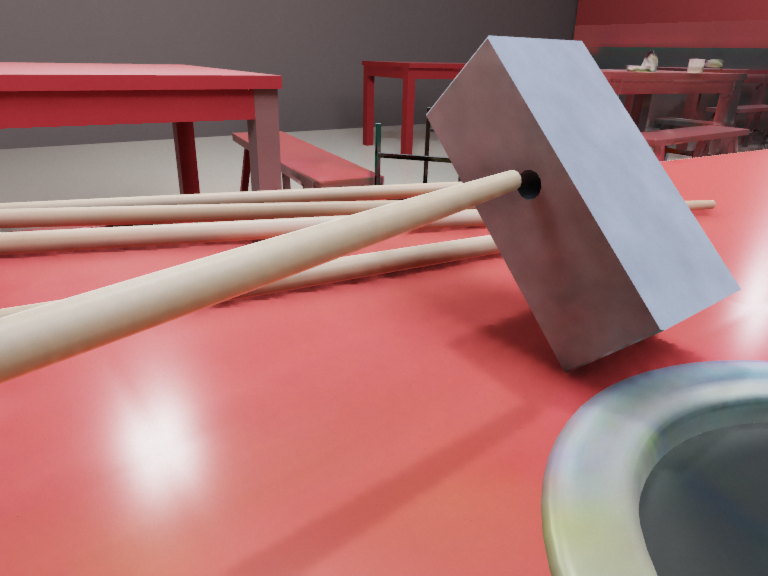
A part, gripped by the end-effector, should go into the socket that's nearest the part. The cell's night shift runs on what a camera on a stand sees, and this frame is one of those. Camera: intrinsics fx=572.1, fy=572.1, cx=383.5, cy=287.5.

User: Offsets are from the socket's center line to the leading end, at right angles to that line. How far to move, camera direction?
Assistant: 1 mm away from the camera.

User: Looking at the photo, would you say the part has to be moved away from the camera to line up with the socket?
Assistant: Yes

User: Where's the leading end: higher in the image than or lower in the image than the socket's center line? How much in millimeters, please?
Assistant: higher, 2 mm

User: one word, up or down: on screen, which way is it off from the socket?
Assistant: up

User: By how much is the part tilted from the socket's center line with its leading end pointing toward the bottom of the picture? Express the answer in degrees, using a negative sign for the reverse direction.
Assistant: -5.5

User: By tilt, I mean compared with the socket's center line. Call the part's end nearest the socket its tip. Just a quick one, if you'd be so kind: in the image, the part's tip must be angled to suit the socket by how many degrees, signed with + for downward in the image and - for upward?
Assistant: +5.5°

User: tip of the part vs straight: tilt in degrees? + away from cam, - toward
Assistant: +2.9°

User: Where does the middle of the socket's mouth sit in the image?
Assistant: [528, 184]

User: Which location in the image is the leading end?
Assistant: [514, 179]

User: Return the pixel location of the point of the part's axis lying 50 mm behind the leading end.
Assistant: [325, 242]

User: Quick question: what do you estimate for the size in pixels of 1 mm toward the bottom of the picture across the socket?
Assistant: 4.6

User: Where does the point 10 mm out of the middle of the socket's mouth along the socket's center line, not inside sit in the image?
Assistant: [498, 190]

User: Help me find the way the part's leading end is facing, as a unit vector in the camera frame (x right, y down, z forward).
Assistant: [0.73, -0.31, 0.61]

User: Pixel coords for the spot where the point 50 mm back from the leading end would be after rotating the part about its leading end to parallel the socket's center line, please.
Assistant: [310, 213]

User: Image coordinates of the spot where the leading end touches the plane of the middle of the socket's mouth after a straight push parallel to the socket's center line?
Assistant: [532, 176]

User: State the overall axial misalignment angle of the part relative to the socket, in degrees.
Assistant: 6.2°
